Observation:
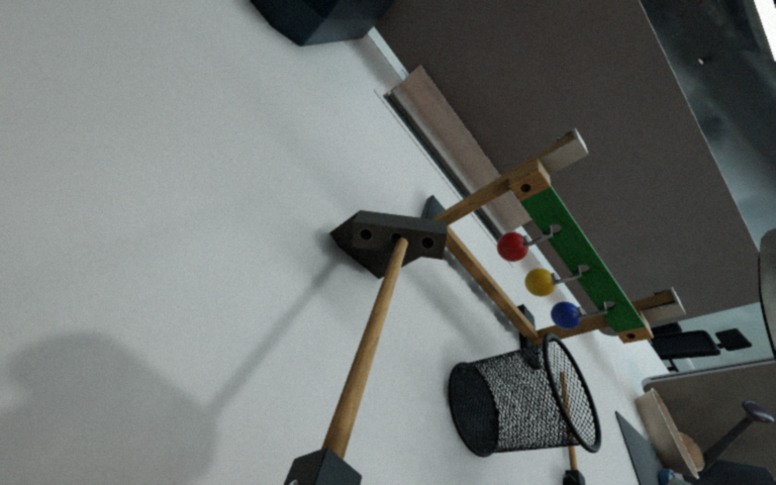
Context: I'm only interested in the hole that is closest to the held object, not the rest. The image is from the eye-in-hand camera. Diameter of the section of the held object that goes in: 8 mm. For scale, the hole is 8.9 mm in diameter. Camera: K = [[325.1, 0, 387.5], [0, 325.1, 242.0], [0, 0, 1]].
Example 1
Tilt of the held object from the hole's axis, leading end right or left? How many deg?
Right, 2.5°

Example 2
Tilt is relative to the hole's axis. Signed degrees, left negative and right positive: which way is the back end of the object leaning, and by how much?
-2.5°

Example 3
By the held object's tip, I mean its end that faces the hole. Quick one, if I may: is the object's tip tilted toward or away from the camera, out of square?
Toward

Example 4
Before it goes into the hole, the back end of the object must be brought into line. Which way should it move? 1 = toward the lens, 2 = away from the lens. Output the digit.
1
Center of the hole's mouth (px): (396, 238)
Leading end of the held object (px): (402, 241)
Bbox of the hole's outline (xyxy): [390, 233, 402, 244]
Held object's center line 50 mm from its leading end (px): (389, 280)
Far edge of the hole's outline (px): (395, 244)
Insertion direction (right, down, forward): [0.14, -0.42, 0.90]
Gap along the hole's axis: 0.004 m
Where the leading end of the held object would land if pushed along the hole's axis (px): (403, 239)
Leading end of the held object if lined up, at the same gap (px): (395, 240)
